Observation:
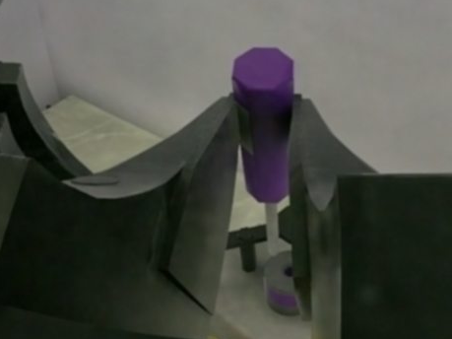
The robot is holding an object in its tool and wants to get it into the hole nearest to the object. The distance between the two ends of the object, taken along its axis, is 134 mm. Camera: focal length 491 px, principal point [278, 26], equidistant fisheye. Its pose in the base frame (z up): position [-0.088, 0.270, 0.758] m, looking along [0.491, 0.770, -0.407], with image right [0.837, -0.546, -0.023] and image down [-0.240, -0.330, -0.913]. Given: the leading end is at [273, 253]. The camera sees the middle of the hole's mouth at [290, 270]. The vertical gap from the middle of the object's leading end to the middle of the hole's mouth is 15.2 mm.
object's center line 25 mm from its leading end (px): [272, 233]
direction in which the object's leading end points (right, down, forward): [0.01, 0.75, 0.67]
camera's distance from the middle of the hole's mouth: 26.1 cm
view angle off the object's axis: 21.8°
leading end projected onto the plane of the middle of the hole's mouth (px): [274, 271]
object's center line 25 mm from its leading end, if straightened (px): [272, 219]

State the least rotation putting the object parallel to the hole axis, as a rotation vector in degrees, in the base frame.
[-15, 9, 0]

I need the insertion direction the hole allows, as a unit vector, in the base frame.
[0.00, 0.00, -1.00]

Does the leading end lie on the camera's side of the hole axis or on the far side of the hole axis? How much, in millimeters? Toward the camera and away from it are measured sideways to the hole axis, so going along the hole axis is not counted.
0.8 mm to the camera's side

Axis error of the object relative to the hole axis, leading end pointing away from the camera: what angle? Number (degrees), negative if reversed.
17.7

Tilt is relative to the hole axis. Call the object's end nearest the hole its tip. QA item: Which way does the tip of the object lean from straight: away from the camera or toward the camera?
The tip leans 17.7° away from the camera.

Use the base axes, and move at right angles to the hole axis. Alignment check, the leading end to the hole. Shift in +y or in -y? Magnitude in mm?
3.7 mm -y

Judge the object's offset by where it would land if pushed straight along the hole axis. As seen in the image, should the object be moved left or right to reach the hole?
Right

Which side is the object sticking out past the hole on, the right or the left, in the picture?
left

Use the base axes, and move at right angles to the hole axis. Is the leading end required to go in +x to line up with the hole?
yes
